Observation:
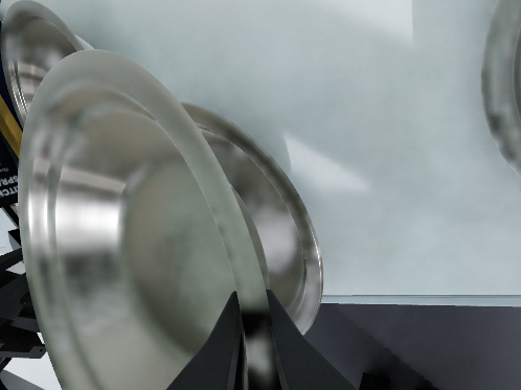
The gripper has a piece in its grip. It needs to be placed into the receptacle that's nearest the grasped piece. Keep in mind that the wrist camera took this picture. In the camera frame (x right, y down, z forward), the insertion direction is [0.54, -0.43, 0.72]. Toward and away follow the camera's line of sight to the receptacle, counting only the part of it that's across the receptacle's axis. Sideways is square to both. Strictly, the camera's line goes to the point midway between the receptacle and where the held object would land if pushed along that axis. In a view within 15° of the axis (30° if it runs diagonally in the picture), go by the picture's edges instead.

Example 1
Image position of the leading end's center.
[181, 265]

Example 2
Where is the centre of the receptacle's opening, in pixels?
[190, 247]

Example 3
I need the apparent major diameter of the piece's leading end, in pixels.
207 px

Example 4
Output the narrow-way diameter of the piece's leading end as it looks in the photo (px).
130 px

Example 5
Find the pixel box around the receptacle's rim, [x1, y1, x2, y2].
[108, 115, 309, 346]

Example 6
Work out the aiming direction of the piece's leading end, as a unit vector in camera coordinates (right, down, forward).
[0.61, -0.14, 0.78]

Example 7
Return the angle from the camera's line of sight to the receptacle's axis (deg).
55°

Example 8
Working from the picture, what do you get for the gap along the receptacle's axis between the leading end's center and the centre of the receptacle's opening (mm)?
37.1 mm

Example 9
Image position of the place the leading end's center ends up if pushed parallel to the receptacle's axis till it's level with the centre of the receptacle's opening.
[211, 242]

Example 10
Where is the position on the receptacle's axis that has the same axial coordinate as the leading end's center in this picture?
[160, 268]

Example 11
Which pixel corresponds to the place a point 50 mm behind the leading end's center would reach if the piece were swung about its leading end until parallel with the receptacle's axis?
[126, 307]

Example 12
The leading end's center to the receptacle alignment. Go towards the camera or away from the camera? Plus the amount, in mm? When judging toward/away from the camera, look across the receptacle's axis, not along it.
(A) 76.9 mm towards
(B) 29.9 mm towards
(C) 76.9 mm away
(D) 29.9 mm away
D

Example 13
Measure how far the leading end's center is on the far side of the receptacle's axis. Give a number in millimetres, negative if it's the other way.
-29.9

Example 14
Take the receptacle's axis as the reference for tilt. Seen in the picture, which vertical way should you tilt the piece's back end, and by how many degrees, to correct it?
Down, 16°
